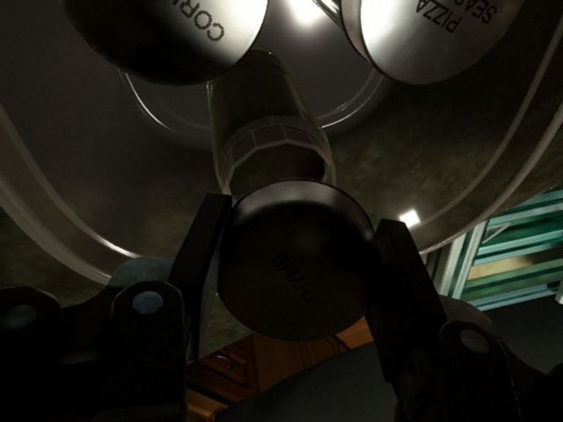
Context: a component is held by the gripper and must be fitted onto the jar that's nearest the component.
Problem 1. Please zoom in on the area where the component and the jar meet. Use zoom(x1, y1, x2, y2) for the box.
zoom(110, 60, 370, 320)
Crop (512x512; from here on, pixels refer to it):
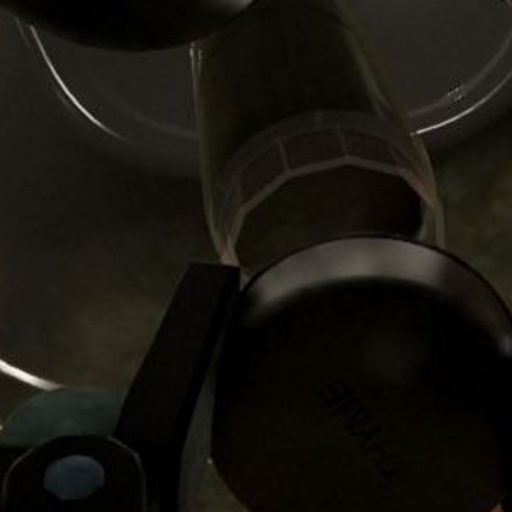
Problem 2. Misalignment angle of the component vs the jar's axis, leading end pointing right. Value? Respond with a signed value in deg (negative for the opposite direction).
+9
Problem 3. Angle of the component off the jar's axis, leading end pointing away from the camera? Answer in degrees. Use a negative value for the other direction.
+19
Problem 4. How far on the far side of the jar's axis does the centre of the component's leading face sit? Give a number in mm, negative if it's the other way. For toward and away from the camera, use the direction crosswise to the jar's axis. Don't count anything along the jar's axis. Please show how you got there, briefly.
Leading end at (367, 374), jar at (336, 256)
Gap along the axis ≈ 22.5 mm
Pushed straight on, it lands at (339, 277)
Its miss has a component of 20.5 px away from the camera
Scale that way ≈ 4.55 px/mm
Offset = 20.5 / 4.55 = 4.5 mm
Answer: +4.5
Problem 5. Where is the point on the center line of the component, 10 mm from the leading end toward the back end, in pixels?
(366, 412)
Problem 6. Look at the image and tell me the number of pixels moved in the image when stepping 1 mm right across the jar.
6.1
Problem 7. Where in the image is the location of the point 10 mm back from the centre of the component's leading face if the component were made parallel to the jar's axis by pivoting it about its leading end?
(383, 427)
